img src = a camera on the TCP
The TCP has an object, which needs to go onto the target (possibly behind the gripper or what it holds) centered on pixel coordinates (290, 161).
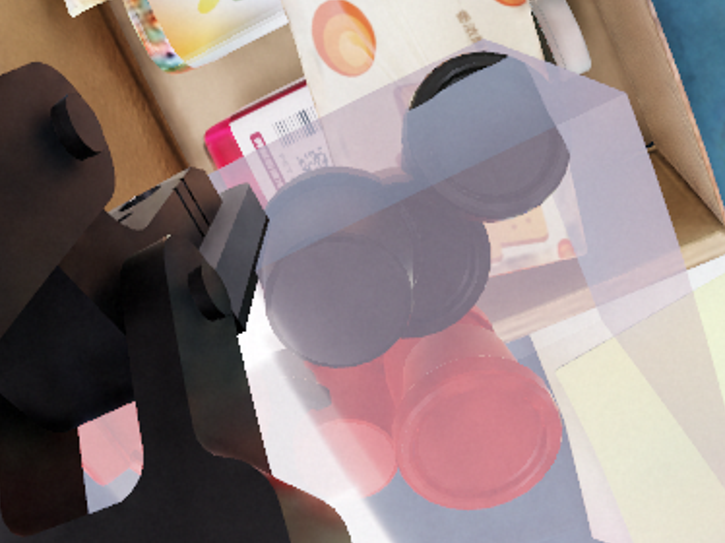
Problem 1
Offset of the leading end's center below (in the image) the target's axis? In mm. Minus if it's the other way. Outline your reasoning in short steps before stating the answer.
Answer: Leading end at (346, 285), target at (290, 161)
Gap along the axis ≈ 161.1 mm
Pushed straight on, it lands at (405, 139)
Its miss has a component of 25.0 px toward the top of the picture
Scale that way ≈ 2.15 px/mm
Offset = 25.0 / 2.15 = 11.6 mm
Answer: -11.6
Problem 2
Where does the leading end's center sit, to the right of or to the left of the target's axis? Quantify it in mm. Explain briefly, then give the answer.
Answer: Leading end at (346, 285), target at (290, 161)
Gap along the axis ≈ 161.1 mm
Pushed straight on, it lands at (405, 139)
Its miss has a component of 115.5 px to the right
Scale that way ≈ 2.18 px/mm
Offset = 115.5 / 2.18 = 53.0 mm
Answer: 53.0 mm right
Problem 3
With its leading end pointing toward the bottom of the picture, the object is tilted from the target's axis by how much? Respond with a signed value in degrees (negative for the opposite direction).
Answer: 1
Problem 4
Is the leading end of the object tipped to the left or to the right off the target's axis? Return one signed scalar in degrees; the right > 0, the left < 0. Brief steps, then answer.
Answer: Leading end at (346, 285)
50 mm back along its center line: (352, 393)
If it were straight, that would be at (302, 396)
The difference has a component of 49.4 px to the right
At about 5.47 px/mm, that's 49.4 / 5.47 = 9.0 mm
Its tail end leans asin(9.0 / 50) = 10° that way, so its leading end points to the left
Answer: -10
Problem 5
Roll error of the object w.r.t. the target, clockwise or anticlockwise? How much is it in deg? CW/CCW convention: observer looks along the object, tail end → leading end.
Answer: 1° anticlockwise
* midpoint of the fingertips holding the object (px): (329, 430)
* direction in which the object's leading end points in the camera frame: [-0.07, -0.33, 0.94]
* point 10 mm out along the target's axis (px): (285, 167)
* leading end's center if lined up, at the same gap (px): (150, 315)
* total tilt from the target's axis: 10°
